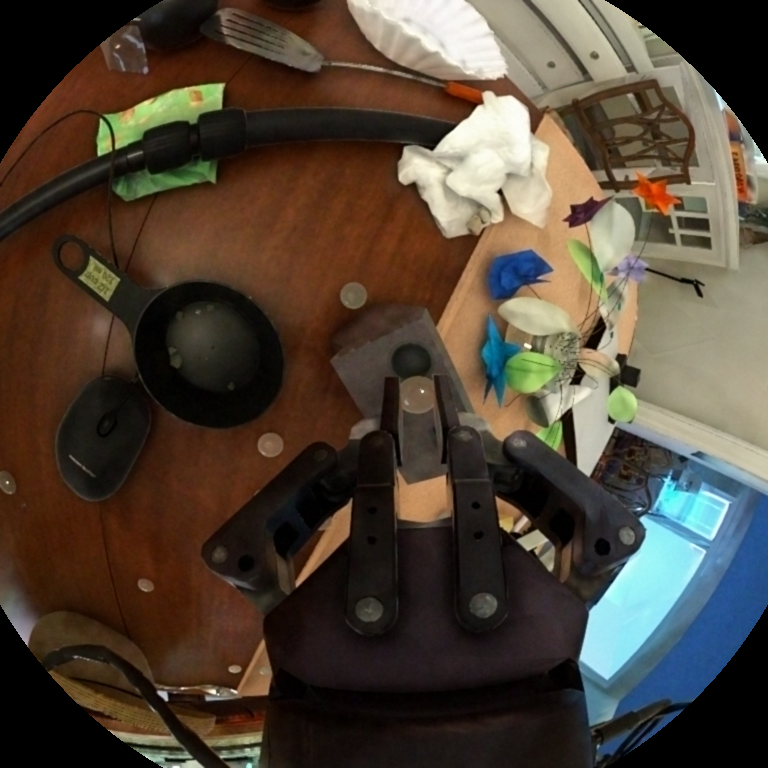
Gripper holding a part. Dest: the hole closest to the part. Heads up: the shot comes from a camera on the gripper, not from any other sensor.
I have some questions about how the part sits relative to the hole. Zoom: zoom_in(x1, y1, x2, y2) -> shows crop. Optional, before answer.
zoom_in(370, 320, 470, 420)
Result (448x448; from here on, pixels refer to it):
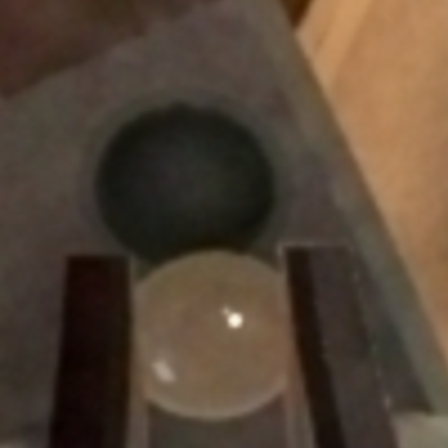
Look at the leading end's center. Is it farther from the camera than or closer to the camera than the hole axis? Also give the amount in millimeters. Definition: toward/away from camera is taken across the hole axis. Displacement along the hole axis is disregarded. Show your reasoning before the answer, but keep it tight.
Leading end at [211, 314], hole at [184, 189]
Gap along the axis ≈ 20.1 mm
Pushed straight in, it lands at [229, 237]
Its miss has a component of 33.9 px farther from the camera
Scale that way ≈ 7.65 px/mm
Offset = 33.9 / 7.65 = 4.4 mm
Final answer: 4.4 mm farther
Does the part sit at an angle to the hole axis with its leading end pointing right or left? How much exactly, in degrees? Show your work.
Leading end at [211, 314]
10 mm back along its center line: [214, 372]
If it were straight, that would be at [200, 360]
The difference has a component of 17.0 px right
At about 9.91 px/mm, that's 17.0 / 9.91 = 1.7 mm
Its back end leans asin(1.7 / 10) = 10° that way, so its leading end points left
Final answer: 10° left
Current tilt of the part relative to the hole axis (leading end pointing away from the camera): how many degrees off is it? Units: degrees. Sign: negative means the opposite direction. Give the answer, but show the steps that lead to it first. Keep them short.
Leading end at [211, 314]
10 mm back along its center line: [214, 372]
If it were straight, that would be at [200, 360]
The difference has a component of 9.2 px farther from the camera
At about 8.58 px/mm, that's 9.2 / 8.58 = 1.1 mm
Its back end leans asin(1.1 / 10) = 6° that way, so its leading end points closer to the camera
Final answer: -6
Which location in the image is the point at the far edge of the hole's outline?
[162, 269]
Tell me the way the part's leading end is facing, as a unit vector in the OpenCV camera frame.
[0.06, -0.57, 0.82]
